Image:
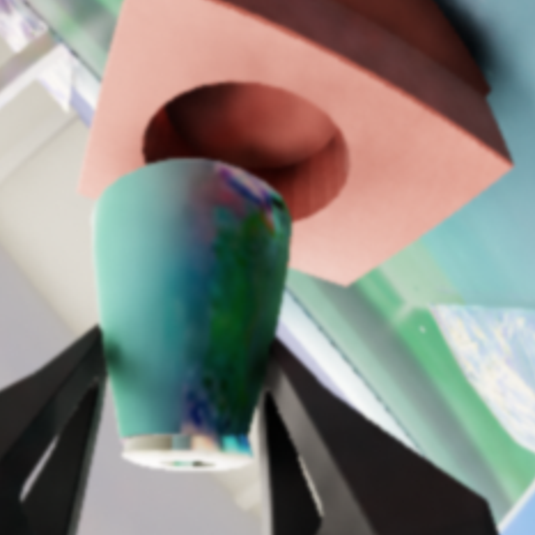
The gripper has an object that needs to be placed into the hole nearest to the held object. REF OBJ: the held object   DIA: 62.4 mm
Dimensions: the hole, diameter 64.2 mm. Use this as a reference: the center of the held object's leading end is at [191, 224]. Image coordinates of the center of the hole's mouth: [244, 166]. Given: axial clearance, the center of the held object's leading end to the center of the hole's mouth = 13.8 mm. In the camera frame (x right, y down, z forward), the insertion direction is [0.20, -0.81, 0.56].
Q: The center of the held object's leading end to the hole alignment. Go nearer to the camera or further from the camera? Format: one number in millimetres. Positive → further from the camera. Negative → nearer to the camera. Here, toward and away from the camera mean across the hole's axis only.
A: -15.9
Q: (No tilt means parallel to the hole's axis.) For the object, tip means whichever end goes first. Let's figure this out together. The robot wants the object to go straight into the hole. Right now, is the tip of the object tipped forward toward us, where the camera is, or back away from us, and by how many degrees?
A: Back away from us, 5 degrees.
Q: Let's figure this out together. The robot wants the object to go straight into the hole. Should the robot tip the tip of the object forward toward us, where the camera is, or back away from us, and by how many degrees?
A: Forward toward us, 5 degrees.
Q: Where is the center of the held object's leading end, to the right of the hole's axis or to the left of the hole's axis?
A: left
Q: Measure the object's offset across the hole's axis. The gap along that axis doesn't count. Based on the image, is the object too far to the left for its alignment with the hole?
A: Yes
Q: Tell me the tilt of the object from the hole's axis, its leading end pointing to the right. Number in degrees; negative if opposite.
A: -8
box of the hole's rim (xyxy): [143, 82, 349, 226]
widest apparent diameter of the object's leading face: 185 px
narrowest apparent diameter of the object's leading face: 117 px
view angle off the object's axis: 51°
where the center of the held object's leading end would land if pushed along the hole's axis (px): [198, 190]
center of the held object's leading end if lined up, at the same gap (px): [240, 201]
